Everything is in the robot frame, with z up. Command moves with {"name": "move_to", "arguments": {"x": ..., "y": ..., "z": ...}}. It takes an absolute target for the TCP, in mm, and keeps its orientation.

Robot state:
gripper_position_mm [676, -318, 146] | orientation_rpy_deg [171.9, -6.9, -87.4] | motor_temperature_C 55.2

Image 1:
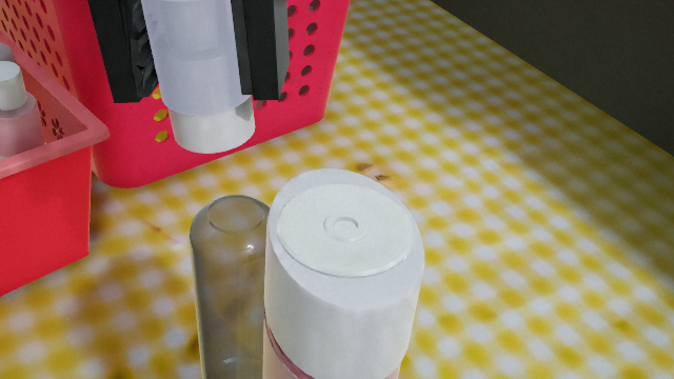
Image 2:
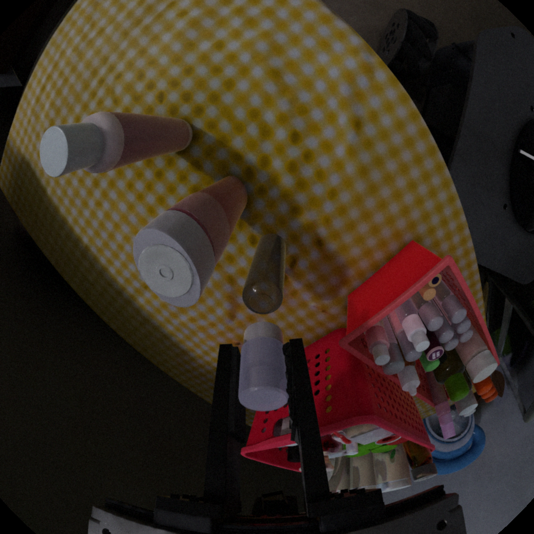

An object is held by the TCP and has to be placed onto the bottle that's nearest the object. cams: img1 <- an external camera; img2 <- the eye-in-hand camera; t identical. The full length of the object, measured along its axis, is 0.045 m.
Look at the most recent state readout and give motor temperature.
55.2 C

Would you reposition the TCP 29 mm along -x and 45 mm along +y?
{"name": "move_to", "arguments": {"x": 647, "y": -273, "z": 146}}

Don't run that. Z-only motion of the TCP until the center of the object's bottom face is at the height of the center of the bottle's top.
{"name": "move_to", "arguments": {"x": 676, "y": -318, "z": 114}}
